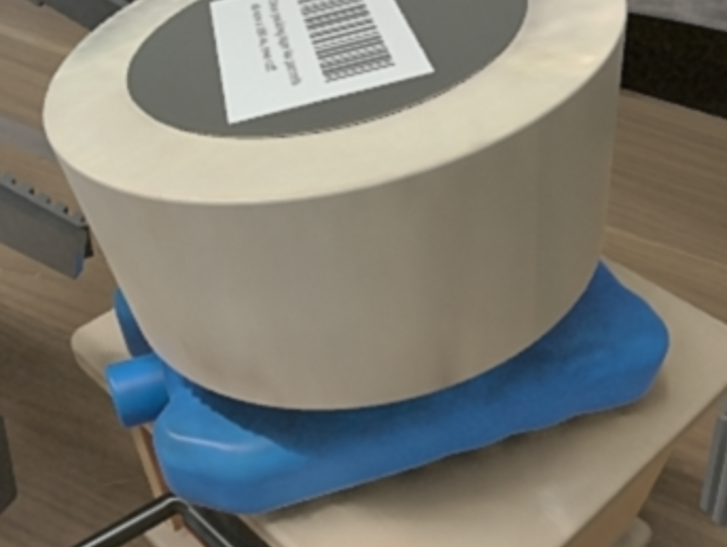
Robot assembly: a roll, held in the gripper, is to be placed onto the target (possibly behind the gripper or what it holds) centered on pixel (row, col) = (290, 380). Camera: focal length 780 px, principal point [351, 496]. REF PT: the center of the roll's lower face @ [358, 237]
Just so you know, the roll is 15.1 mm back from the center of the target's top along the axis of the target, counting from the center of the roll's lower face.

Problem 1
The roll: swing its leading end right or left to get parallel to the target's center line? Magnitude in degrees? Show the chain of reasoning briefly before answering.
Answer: Leading end at [358, 237]
30 mm back along its center line: [337, 119]
If it were straight, that would be at [360, 121]
The difference has a component of 23.1 px left
At about 4.57 px/mm, that's 23.1 / 4.57 = 5.1 mm
Its tail end leans asin(5.1 / 30) = 10° that way, so its leading end points right
=> left, 10°

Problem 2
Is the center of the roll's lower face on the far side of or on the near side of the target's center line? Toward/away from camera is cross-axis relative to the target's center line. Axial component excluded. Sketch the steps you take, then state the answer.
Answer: Leading end at [358, 237], target at [380, 290]
Gap along the axis ≈ 15.1 mm
Pushed straight on, it lands at [358, 284]
Its miss has a component of 5.0 px to the far side
Scale that way ≈ 2.53 px/mm
Offset = 5.0 / 2.53 = 2.0 mm
=> far side

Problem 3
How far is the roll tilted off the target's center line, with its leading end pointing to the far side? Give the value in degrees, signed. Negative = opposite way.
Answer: -3

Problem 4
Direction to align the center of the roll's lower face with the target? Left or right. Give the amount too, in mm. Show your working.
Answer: Leading end at [358, 237], target at [380, 290]
Gap along the axis ≈ 15.1 mm
Pushed straight on, it lands at [358, 284]
Its miss has a component of 22.7 px left
Scale that way ≈ 3.78 px/mm
Offset = 22.7 / 3.78 = 6.0 mm
=> right, 6.0 mm

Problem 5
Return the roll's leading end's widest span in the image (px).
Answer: 477 px

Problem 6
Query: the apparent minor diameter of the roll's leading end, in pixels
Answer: 284 px

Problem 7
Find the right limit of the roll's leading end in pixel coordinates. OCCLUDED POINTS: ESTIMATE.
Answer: [605, 205]

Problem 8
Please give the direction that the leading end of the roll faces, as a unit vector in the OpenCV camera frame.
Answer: [0.16, 0.60, 0.78]

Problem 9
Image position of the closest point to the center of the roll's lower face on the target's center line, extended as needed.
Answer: [382, 242]

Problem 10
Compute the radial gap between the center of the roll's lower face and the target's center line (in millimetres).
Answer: 6.3 mm
